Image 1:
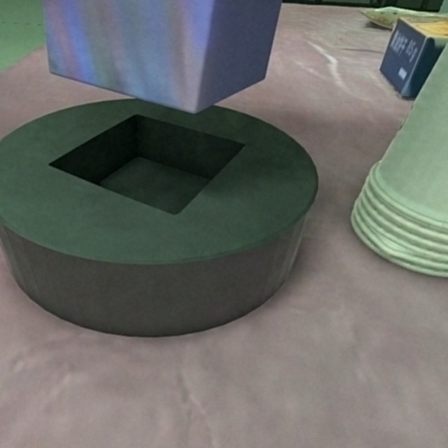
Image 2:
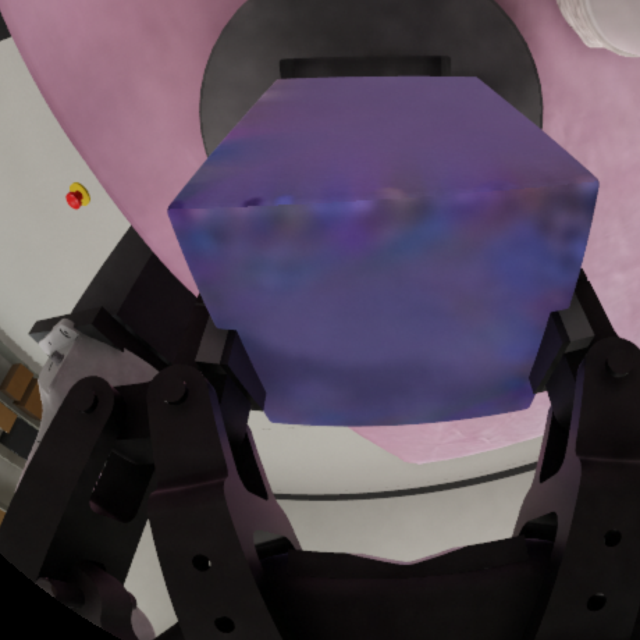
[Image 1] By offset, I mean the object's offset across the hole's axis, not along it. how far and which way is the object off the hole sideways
5.8 mm right
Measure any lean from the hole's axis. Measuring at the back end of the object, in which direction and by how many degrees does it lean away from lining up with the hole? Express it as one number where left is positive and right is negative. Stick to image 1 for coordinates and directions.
-3.4°
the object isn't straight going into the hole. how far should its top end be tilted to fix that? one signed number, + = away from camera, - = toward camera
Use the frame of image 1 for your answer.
-4.3°
